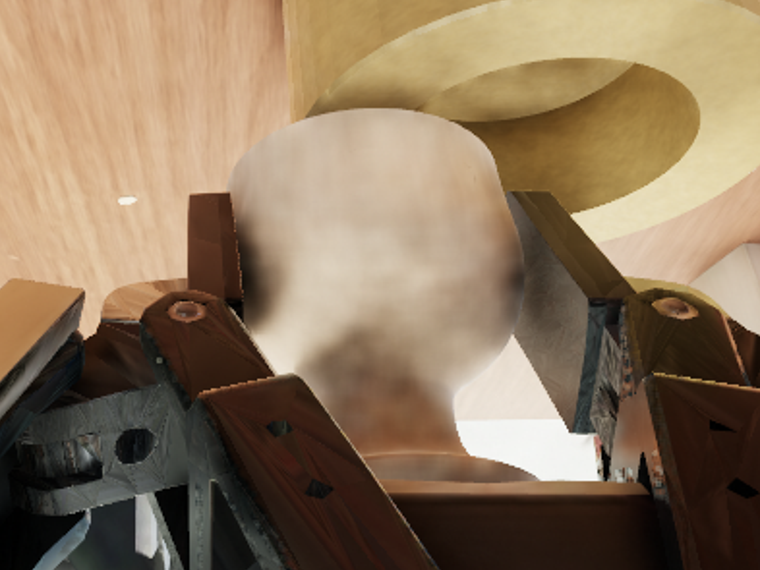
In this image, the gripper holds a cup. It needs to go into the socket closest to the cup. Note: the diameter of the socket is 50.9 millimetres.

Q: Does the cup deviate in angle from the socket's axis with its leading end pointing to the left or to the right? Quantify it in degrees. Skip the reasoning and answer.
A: 0.8° left

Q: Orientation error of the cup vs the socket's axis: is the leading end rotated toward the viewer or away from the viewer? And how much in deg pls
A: 3.2° away

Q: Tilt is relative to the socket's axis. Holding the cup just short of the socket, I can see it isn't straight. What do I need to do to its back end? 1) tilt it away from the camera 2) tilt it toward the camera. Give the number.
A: 1
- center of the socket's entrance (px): (535, 150)
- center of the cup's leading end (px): (359, 188)
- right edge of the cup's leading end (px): (496, 167)
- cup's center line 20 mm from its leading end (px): (371, 292)
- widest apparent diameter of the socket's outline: 322 px
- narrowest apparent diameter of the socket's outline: 157 px
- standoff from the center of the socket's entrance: 2.5 mm
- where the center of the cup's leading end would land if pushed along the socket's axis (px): (357, 176)
